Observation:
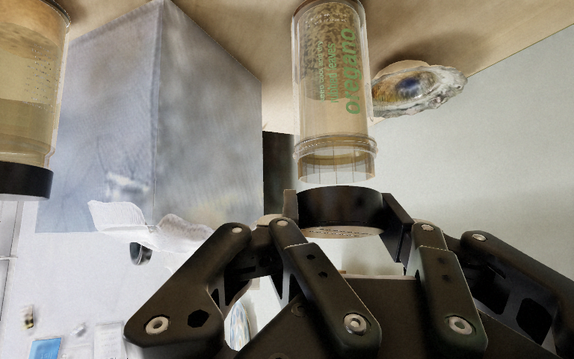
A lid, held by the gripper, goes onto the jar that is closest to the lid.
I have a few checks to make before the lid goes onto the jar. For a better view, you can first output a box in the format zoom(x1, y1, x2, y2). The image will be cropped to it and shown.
zoom(280, 150, 410, 280)
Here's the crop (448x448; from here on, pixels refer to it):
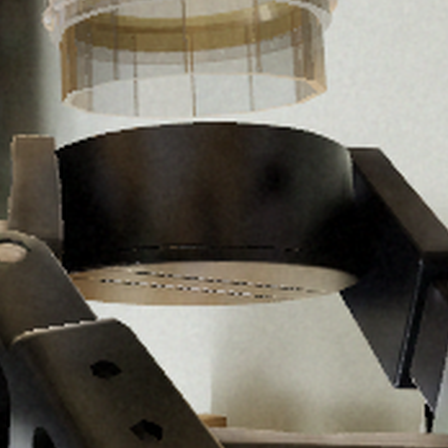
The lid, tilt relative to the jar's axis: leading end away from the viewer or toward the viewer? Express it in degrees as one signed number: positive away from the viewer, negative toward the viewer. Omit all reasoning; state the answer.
9
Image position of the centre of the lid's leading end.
(192, 166)
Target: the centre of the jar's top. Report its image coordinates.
(191, 98)
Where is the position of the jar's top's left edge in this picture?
(61, 105)
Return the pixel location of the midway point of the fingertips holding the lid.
(186, 189)
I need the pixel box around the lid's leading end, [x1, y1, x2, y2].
[42, 120, 350, 200]
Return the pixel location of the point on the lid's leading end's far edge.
(194, 200)
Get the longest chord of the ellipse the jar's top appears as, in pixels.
264 px
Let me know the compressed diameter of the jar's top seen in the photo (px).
45 px
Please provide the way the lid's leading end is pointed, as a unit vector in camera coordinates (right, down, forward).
[0.01, -0.95, 0.32]
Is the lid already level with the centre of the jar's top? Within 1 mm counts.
No
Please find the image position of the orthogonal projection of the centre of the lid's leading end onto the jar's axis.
(194, 166)
